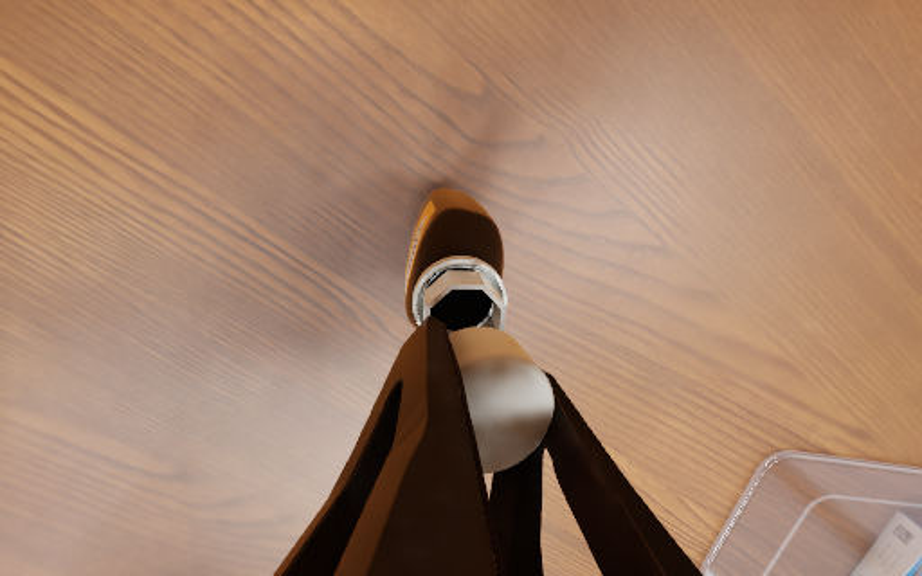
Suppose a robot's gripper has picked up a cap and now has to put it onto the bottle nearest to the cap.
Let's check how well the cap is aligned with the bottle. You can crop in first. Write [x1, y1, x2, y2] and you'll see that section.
[370, 190, 650, 470]
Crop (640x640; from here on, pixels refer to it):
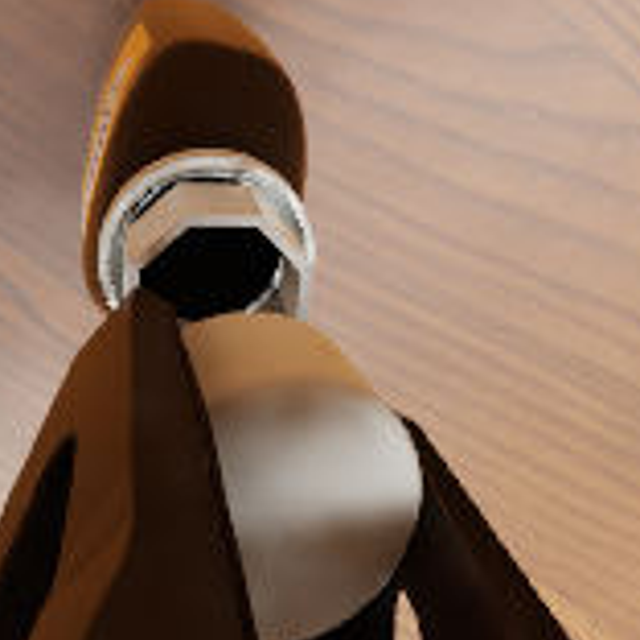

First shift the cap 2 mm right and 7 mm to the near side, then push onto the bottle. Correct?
No. Swing the cap's rear end 9° left and 2° to the far side, pivoting on its leading end. Then make that move, and push it straight on.

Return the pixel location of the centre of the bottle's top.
[218, 302]

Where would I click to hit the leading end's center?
[237, 441]

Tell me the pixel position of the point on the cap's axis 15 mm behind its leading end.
[280, 518]

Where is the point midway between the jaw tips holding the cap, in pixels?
[255, 401]

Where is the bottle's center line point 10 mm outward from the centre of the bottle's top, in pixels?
[228, 339]

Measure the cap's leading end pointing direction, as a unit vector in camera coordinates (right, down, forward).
[-0.24, -0.26, 0.93]

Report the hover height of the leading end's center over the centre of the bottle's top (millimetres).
19 mm

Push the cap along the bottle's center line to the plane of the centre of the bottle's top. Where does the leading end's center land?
[217, 358]

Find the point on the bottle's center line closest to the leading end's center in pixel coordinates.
[238, 377]
